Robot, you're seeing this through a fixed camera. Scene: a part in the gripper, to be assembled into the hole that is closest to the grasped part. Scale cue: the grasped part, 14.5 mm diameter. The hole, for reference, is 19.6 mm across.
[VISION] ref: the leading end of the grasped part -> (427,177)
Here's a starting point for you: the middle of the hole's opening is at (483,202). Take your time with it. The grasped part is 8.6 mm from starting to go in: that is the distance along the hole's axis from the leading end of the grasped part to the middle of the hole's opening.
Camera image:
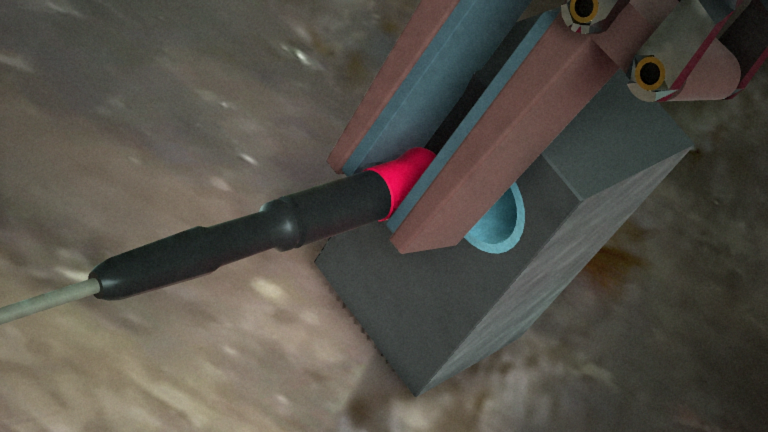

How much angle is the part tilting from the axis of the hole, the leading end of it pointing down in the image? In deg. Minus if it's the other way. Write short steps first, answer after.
Leading end at (427,177)
50 mm back along its center line: (246,236)
If it were straight, that would be at (253,253)
The difference has a component of 18.5 px up in the image
At about 5.04 px/mm, that's 18.5 / 5.04 = 3.7 mm
Its back end leans asin(3.7 / 50) = 4° that way, so its leading end points down in the image
=> 4

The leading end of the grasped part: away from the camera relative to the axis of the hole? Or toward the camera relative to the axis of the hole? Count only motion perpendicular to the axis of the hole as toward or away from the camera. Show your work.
Leading end at (427,177), hole at (483,202)
Gap along the axis ≈ 8.6 mm
Pushed straight in, it lands at (453,166)
Its miss has a component of 12.2 px away from the camera
Scale that way ≈ 3.04 px/mm
Offset = 12.2 / 3.04 = 4.0 mm
=> Away

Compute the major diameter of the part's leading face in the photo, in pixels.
66 px

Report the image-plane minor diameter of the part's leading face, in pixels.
43 px

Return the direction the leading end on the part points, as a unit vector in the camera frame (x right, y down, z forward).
[0.74, -0.25, 0.63]

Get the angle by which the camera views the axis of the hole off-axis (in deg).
47°
